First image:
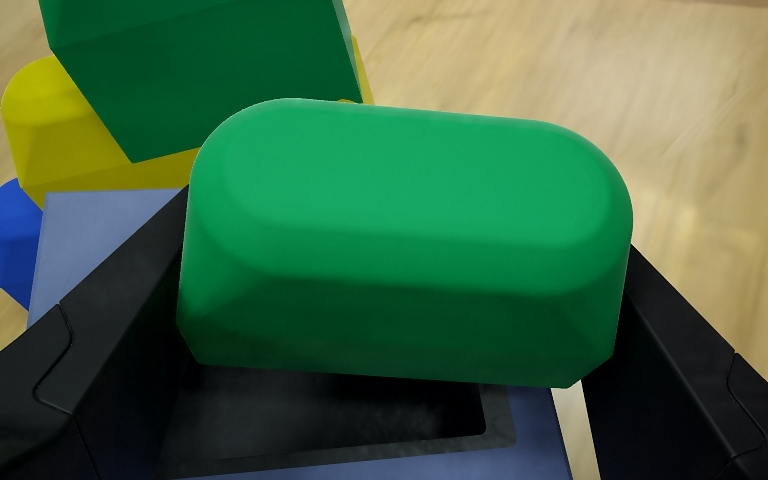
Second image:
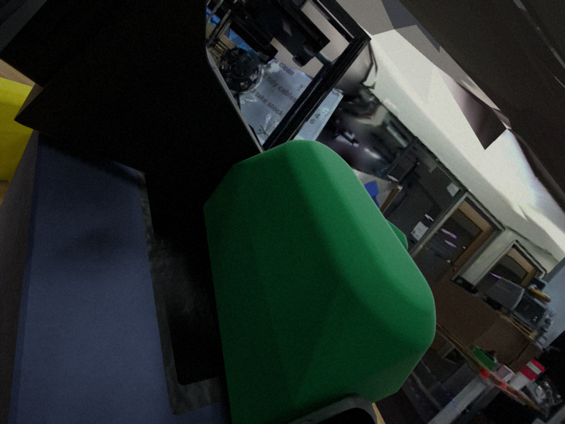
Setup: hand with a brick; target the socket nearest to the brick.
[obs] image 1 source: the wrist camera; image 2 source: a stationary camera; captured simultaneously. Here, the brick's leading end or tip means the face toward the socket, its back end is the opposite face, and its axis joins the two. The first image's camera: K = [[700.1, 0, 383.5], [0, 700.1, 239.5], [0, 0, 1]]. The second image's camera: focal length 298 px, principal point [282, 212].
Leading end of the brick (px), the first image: [390, 289]
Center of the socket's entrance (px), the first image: [296, 359]
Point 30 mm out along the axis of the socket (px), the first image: [299, 283]
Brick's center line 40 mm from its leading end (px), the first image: [421, 174]
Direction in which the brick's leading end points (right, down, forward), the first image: [-0.09, 0.43, 0.90]
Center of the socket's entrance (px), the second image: [207, 261]
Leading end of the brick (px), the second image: [263, 297]
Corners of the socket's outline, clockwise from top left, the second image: [144, 172], [223, 195], [278, 360], [178, 386]
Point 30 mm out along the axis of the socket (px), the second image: [270, 202]
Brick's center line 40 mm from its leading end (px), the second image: [363, 207]
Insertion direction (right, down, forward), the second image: [-0.67, 0.60, 0.44]
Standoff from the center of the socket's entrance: 9 mm
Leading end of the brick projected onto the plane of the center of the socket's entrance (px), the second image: [243, 312]
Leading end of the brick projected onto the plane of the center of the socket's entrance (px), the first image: [384, 311]

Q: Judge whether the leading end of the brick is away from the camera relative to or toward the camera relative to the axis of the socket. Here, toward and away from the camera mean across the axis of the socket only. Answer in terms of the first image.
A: Away

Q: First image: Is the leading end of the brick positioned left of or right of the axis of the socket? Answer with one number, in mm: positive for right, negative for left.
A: 14

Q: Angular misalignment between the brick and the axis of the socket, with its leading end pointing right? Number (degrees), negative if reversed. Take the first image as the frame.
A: 1.1

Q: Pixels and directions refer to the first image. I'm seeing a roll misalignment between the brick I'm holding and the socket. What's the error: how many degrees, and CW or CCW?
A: 9.0° CW

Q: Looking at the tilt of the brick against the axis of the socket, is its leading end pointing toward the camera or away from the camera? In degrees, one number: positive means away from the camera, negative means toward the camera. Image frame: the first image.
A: 5.4

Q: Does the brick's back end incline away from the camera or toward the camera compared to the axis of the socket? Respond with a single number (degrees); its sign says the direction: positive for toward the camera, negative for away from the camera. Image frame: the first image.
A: 5.4
